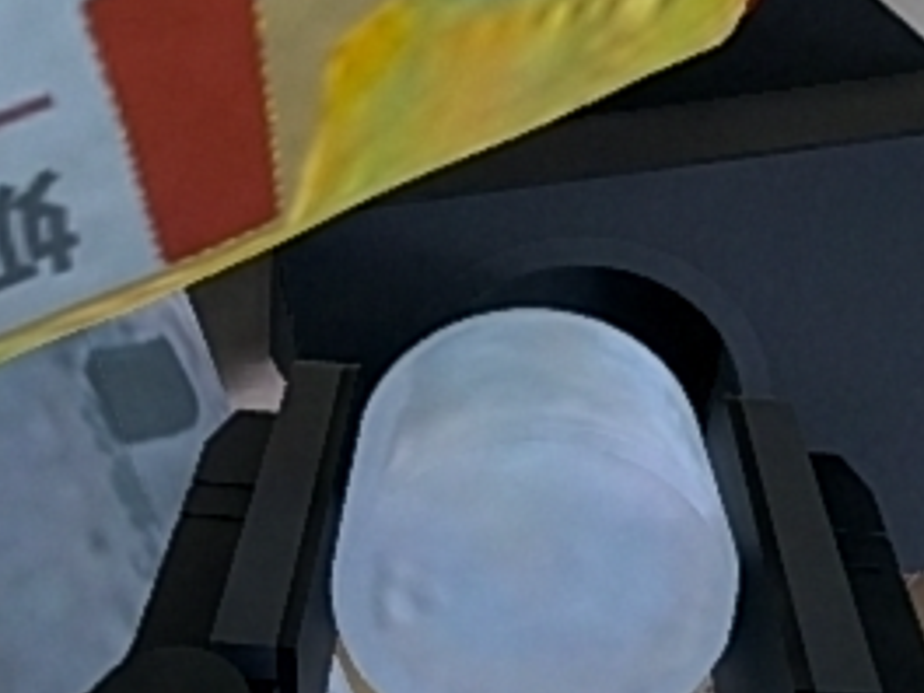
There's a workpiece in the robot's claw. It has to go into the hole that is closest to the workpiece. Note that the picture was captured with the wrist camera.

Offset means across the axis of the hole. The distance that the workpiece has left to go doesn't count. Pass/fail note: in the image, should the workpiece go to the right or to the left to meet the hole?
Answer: To the right

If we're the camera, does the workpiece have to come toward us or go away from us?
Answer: away from us

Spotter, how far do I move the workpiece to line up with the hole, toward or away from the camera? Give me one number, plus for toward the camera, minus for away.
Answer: -0.7 mm

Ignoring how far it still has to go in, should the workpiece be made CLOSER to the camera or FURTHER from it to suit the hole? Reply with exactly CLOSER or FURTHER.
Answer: FURTHER
